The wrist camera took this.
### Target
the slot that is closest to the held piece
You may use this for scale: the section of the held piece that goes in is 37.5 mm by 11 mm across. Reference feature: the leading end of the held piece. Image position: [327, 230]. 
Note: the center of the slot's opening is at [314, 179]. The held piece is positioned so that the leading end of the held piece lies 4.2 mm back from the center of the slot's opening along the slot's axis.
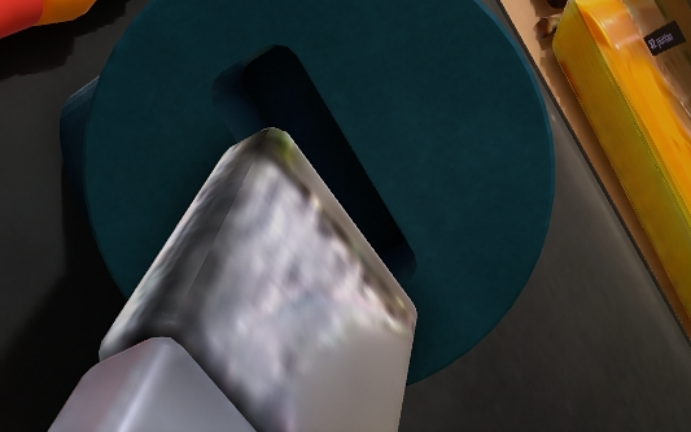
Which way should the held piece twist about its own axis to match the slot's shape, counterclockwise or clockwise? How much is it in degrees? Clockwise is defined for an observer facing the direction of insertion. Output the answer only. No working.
clockwise, 1°

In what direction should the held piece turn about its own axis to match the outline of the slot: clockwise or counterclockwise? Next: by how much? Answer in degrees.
clockwise, 1°

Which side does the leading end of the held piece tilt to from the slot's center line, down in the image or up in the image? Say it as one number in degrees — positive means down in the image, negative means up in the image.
-18

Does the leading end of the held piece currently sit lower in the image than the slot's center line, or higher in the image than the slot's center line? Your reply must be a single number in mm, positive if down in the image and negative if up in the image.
+6.7

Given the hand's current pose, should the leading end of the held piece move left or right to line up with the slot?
left

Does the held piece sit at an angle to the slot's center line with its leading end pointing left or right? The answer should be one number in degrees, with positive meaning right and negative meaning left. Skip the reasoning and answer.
+6

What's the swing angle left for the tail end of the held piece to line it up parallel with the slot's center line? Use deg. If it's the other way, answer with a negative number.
-6

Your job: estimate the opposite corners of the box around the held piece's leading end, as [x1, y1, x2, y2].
[238, 124, 413, 327]

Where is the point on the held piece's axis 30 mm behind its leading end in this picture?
[278, 368]

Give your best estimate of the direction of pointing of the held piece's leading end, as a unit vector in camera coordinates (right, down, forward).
[0.17, -0.48, 0.86]

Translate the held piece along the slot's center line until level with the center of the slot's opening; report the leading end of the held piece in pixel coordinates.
[330, 224]
